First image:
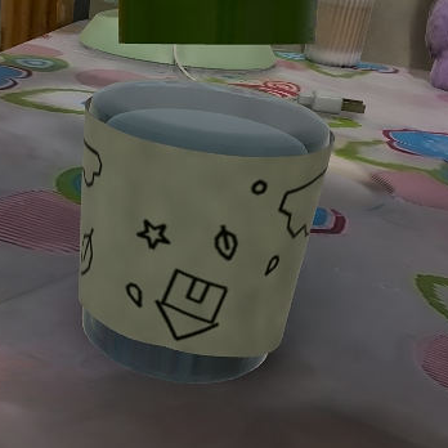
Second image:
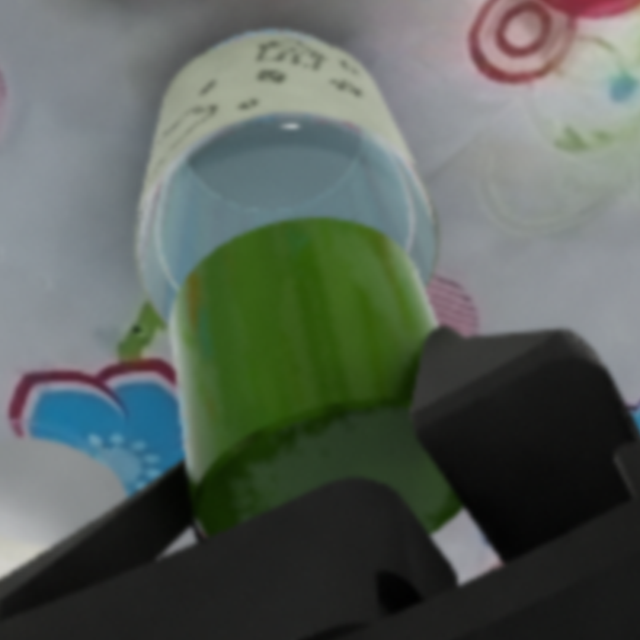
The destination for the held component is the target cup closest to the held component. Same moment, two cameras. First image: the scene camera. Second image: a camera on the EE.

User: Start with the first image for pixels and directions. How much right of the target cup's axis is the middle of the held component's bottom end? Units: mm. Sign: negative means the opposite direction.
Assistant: -1.3

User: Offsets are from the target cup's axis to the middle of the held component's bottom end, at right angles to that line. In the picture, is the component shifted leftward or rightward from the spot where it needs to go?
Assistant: It's shifted leftward.

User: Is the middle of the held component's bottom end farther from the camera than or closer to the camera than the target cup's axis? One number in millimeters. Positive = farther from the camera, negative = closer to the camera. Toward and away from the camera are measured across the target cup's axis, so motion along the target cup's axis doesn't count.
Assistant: +3.5

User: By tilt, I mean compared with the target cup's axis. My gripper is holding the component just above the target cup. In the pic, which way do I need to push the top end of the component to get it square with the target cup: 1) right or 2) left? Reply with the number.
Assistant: 1

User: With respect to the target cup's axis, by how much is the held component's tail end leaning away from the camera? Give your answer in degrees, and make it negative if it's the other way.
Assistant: +8

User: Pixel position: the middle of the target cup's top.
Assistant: [210, 104]

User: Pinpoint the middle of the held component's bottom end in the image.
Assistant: [215, 43]

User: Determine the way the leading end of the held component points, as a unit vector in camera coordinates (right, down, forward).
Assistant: [0.00, 0.97, 0.26]

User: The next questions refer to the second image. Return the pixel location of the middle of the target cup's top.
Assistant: [289, 261]

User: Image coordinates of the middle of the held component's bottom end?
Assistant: [297, 316]

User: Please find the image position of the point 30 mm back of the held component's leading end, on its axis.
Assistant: [326, 430]

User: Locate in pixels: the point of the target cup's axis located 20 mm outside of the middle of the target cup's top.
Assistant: [296, 314]

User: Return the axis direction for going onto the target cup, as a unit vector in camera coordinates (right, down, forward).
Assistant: [-0.08, -0.40, 0.91]

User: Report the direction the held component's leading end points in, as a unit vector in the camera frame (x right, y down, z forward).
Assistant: [-0.17, -0.54, 0.82]

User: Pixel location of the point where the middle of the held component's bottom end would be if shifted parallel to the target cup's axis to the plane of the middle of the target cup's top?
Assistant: [292, 275]

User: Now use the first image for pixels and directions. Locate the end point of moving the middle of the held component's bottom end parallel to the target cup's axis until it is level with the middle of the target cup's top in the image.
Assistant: [206, 100]

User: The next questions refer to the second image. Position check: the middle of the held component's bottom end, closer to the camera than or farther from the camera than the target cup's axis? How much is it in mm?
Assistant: Farther, 3.7 mm

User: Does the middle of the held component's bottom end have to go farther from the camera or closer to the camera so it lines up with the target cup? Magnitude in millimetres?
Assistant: Closer, 3.7 mm

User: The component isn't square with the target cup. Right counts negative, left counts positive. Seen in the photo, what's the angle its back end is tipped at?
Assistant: -4°
